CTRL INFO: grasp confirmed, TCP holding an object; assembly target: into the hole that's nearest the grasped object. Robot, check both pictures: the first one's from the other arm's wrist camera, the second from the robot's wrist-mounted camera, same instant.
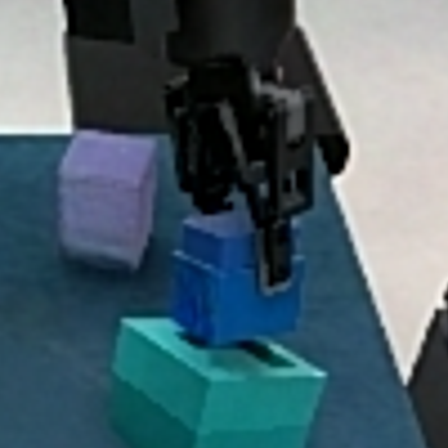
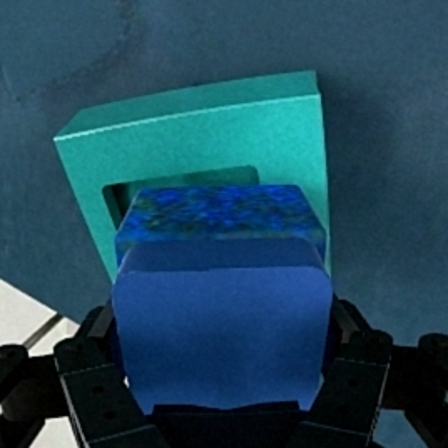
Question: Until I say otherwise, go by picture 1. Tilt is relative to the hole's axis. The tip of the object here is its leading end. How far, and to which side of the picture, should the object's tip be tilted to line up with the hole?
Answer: 13° to the left
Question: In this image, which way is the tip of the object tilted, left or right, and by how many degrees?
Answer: Right, 13 degrees
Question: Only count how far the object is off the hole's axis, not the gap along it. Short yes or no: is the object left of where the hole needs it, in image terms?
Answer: Yes
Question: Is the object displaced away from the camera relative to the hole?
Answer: Yes
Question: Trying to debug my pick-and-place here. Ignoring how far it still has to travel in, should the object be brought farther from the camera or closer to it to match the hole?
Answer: Closer
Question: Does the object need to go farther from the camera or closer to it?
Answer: Closer to the camera, by 12 mm.
